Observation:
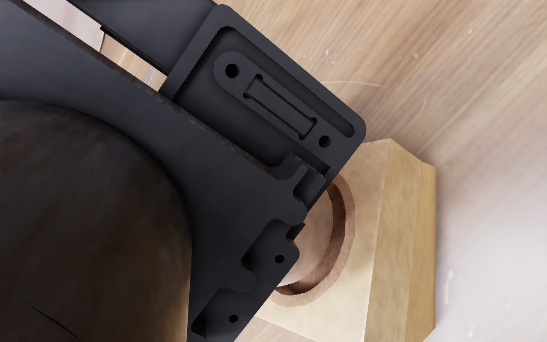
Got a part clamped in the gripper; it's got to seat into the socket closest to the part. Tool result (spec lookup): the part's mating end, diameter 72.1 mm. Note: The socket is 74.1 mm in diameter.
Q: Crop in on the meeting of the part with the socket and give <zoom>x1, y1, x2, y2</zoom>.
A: <zoom>170, 100, 400, 330</zoom>
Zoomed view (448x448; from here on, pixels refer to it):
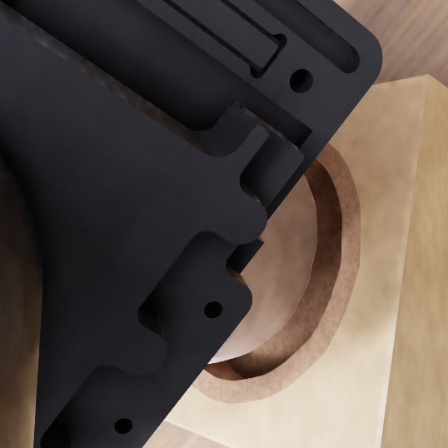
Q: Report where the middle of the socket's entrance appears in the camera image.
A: [246, 254]
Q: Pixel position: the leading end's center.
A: [210, 239]
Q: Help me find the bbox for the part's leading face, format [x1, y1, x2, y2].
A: [120, 127, 319, 363]
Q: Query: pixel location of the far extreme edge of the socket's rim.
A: [181, 230]
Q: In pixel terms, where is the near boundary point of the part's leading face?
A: [314, 275]
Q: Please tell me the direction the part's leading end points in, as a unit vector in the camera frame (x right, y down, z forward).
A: [0.55, 0.29, 0.79]
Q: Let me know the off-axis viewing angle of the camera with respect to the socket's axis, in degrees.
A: 49°
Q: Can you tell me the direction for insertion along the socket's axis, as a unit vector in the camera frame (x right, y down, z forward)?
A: [0.75, 0.36, 0.56]
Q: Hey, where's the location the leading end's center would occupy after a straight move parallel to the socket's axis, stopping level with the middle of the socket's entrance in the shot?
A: [239, 249]
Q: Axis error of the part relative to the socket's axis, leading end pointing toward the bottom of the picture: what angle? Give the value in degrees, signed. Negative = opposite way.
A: -1
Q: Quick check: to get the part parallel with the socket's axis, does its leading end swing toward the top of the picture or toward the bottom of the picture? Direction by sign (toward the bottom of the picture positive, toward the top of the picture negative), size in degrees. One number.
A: +1
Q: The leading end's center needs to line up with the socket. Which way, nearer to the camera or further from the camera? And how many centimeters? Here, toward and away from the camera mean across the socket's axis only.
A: nearer, 0.39 cm
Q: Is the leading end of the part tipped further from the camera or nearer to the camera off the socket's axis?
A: further
